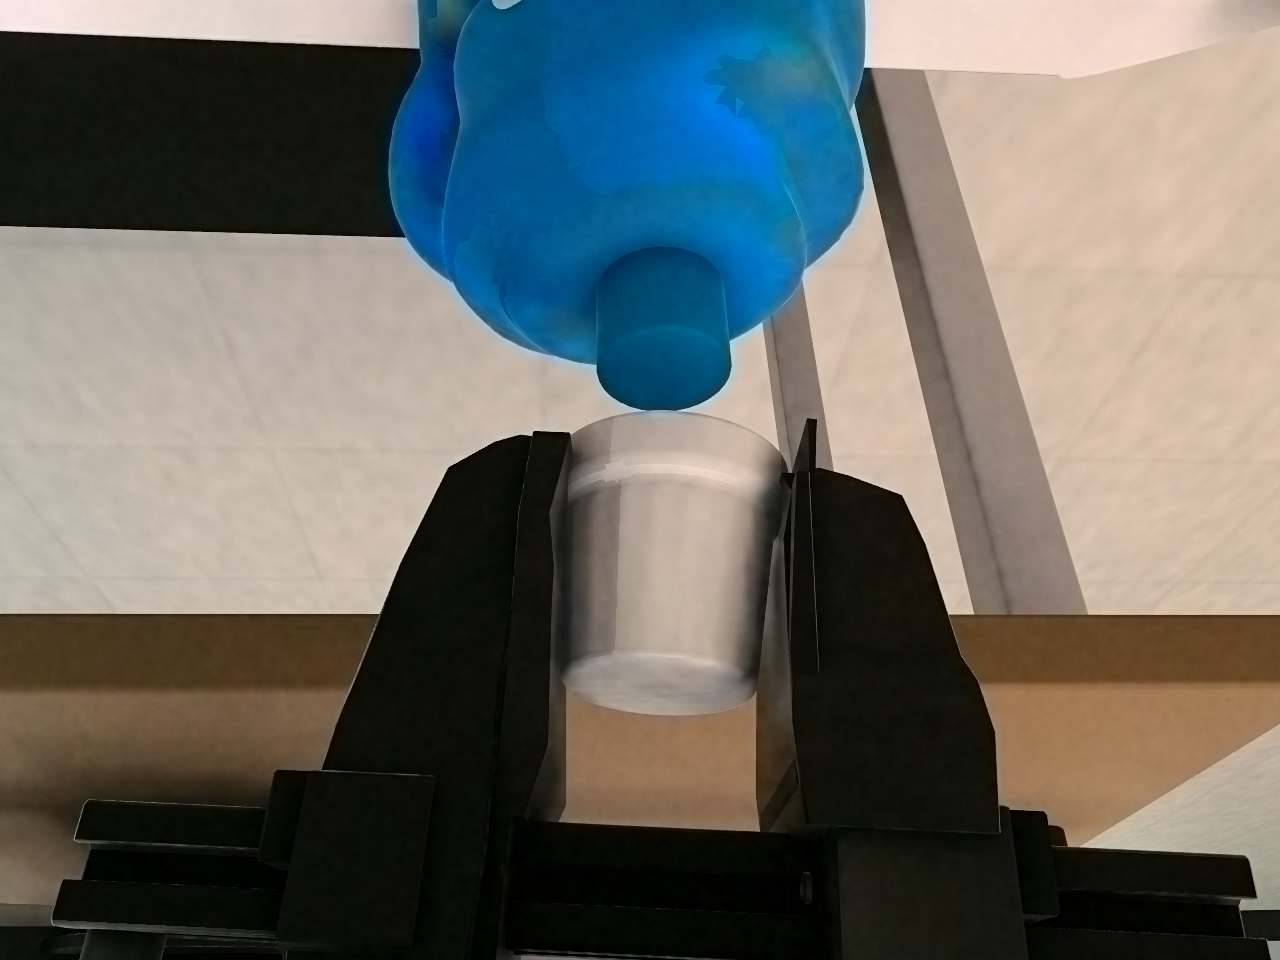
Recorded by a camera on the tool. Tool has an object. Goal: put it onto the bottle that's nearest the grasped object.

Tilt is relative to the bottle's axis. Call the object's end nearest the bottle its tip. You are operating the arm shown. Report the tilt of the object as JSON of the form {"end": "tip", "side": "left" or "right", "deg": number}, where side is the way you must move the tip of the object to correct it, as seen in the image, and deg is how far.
{"end": "tip", "side": "left", "deg": 6}
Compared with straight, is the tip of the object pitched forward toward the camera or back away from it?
The tip is pitched forward toward the camera.
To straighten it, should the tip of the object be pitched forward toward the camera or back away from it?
The tip should be pitched back away from the camera.
